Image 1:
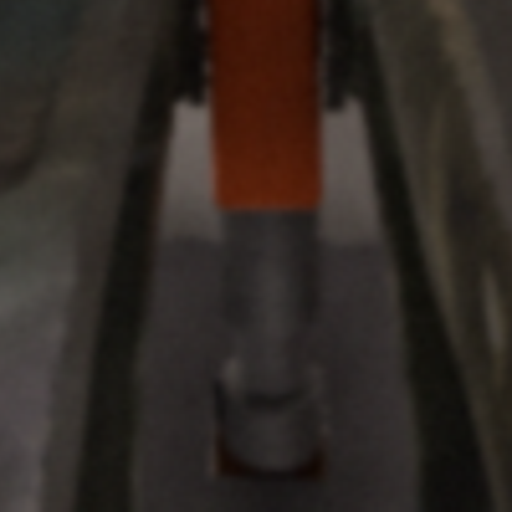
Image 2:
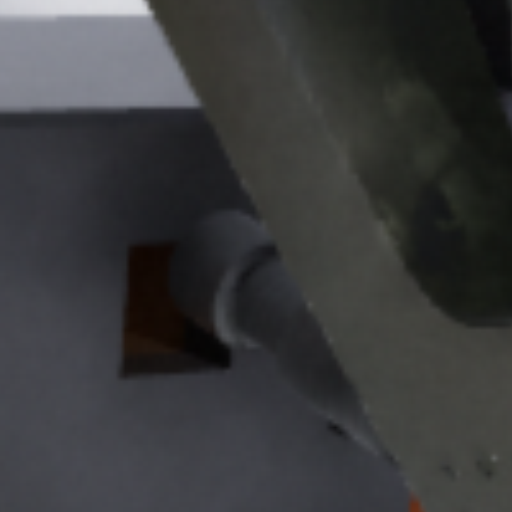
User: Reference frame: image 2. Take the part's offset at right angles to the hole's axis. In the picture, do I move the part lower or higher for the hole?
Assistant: Move it lower in the picture.
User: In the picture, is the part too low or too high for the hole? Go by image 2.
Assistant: It's too high in the picture.
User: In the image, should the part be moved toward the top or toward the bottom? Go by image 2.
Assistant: Bottom
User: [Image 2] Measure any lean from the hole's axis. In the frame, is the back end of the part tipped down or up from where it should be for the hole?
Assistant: down
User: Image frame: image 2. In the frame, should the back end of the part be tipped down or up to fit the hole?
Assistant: up
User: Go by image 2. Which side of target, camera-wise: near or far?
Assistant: Near.
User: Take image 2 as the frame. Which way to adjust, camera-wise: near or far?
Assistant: Far.
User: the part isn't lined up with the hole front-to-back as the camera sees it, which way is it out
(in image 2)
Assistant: forward, toward the camera
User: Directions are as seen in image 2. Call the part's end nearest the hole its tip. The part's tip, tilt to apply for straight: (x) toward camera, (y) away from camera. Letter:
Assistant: y
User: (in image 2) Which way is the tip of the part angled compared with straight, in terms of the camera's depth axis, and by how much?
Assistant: Toward the camera, 5°
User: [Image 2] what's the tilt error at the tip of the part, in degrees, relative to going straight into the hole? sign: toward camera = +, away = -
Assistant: +5°
